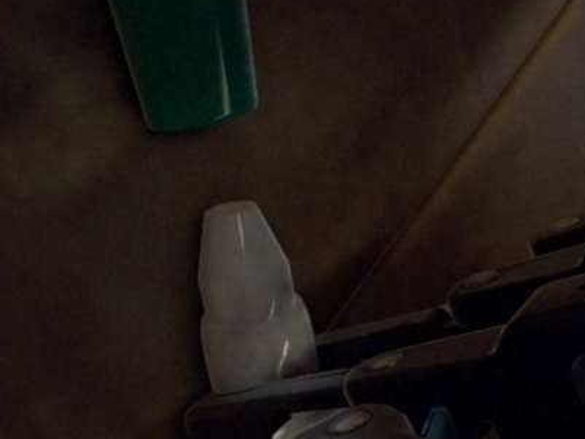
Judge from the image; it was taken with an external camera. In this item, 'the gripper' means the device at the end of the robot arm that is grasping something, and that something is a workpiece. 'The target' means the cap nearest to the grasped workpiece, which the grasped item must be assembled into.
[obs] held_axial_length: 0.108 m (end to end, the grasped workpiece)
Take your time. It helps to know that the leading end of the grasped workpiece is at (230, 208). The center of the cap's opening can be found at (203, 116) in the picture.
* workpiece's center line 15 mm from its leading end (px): (249, 300)
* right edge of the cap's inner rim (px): (254, 106)
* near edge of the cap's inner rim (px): (205, 124)
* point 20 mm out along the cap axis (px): (232, 248)
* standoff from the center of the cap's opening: 14.7 mm
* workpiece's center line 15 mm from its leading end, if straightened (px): (249, 300)
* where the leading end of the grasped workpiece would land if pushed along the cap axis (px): (209, 112)

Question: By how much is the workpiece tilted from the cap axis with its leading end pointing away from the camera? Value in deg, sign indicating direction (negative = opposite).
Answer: 0

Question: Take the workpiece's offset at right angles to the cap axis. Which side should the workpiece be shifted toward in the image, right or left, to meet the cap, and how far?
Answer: Left, 0.9 mm

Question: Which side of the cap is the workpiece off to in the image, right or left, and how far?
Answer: Right, 0.9 mm

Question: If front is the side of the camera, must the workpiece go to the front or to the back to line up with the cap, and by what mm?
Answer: To the front, 2.9 mm.

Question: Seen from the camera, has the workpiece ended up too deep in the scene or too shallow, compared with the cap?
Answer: Too deep
